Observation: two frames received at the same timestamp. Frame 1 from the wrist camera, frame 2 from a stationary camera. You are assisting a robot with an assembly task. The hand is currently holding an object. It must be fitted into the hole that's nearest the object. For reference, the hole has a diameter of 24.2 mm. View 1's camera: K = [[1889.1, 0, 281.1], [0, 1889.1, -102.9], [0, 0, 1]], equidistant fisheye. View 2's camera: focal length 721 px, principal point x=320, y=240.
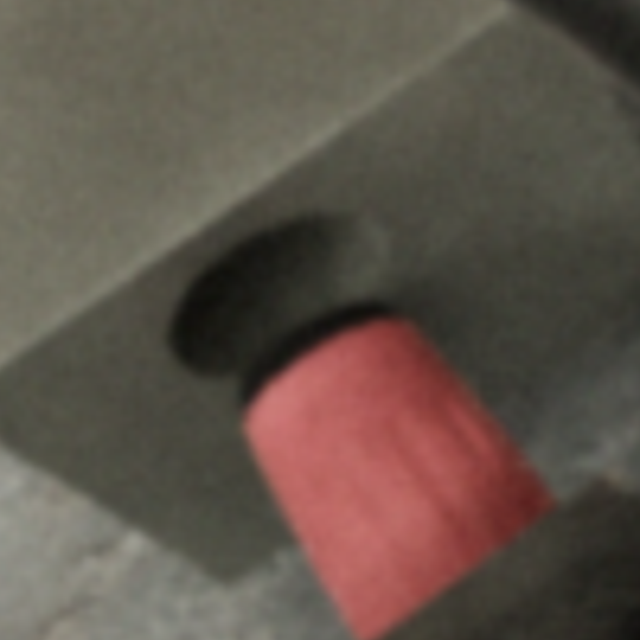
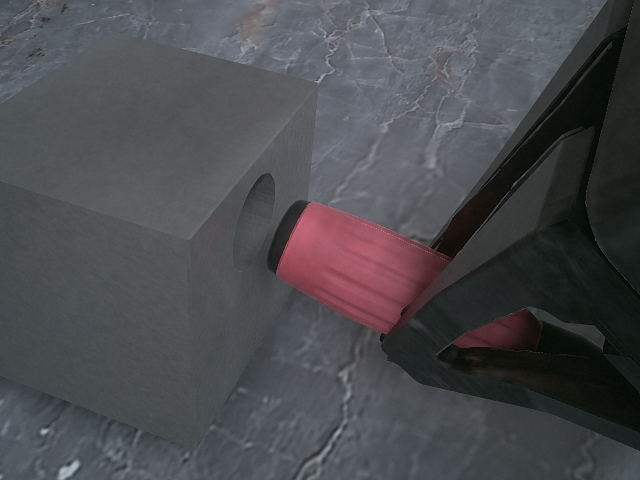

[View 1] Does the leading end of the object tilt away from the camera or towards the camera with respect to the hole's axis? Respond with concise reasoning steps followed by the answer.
Leading end at x=306, y=343
20 mm back along its center line: x=415, y=507
If it were straight, that would be at x=400, y=500
The difference has a component of 17.5 px away from the camera
At about 4.43 px/mm, that's 17.5 / 4.43 = 4.0 mm
Its rear end leans asin(4.0 / 20) = 12° that way, so its leading end points towards the camera
So: Towards
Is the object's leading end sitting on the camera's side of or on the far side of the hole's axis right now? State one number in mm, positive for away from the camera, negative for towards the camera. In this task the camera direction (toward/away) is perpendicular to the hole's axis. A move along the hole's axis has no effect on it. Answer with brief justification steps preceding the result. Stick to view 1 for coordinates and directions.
View 1: leading end at x=306, y=343, hole at x=280, y=298
View 2: leading end at x=277, y=231, hole at x=255, y=222
Let g be the gap along the axis, d the offset away from view 1's camera, and s the offset to the right in view 1
s ≈ 0.0 mm
In view 1 it looks 5.2 mm out along the axis: 0.85 g + 0.53 d = 5.2
In view 2 it looks 0.3 mm across the axis (down is positive): 0.85 d - 0.53 s = 0.3
Solving: g = 5.9 mm, d = 0.4 mm
So: 0.4
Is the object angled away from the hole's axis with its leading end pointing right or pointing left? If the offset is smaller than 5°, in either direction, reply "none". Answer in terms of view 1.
none
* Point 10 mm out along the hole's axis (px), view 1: x=324, y=372
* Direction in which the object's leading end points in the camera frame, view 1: [-0.51, -0.69, 0.51]
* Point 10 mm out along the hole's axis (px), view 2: x=294, y=234
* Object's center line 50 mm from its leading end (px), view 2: x=474, y=323
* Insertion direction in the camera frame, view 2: [-0.94, -0.28, 0.21]
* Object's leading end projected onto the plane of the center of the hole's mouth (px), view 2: x=254, y=224
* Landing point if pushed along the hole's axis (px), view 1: x=281, y=300
